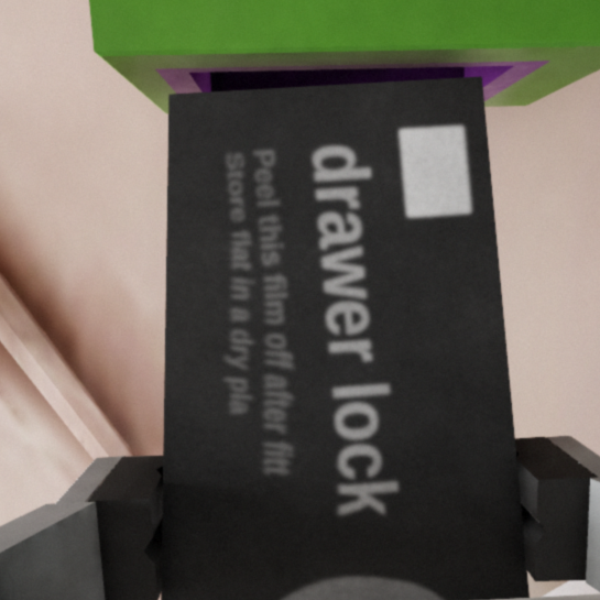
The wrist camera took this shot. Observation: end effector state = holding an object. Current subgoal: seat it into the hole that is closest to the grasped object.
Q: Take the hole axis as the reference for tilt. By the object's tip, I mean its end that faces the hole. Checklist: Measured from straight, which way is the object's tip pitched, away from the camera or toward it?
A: The tip is pitched 10° away from the camera.

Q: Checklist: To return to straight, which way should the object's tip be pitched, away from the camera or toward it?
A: The tip should be pitched 10° toward the camera.

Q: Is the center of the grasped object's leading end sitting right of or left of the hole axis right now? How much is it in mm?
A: left, 5 mm

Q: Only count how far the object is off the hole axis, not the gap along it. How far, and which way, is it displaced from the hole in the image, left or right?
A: 5 mm left

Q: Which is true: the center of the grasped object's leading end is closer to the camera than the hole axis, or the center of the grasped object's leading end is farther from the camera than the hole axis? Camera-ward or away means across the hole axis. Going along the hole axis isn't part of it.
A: closer

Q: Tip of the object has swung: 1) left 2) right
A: 1

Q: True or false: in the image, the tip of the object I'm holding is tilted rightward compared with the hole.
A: False

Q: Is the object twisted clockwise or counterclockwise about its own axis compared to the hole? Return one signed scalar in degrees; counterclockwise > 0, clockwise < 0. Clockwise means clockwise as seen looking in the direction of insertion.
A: 0

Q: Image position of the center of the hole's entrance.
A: (344, 88)

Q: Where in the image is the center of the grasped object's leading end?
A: (322, 106)

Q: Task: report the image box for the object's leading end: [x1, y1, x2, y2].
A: [168, 76, 482, 130]

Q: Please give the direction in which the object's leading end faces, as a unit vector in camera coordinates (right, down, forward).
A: [-0.04, -1.00, 0.02]

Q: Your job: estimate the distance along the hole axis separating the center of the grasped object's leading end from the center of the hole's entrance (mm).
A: 6 mm

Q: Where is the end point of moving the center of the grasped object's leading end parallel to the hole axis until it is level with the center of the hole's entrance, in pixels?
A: (322, 74)
